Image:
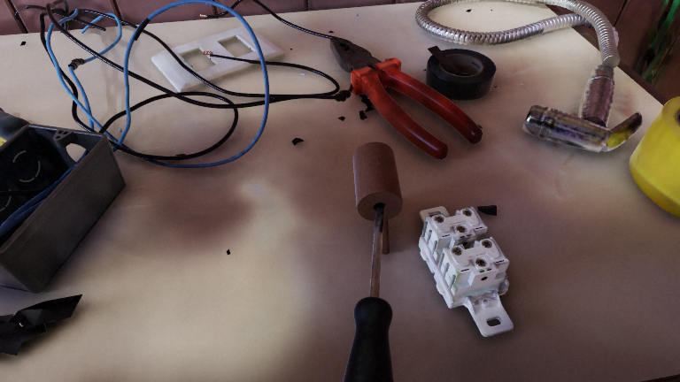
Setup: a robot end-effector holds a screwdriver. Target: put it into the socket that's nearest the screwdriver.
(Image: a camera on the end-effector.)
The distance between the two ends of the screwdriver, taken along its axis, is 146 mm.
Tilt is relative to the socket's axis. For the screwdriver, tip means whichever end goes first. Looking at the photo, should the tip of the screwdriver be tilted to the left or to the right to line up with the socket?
To the left.

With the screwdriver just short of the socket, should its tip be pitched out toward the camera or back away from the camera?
Out toward the camera

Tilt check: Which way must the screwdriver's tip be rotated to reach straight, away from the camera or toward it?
The tip must be rotated 3° toward the camera.

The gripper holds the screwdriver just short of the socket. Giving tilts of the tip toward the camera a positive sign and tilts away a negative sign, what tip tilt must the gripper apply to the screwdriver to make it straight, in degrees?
+3°
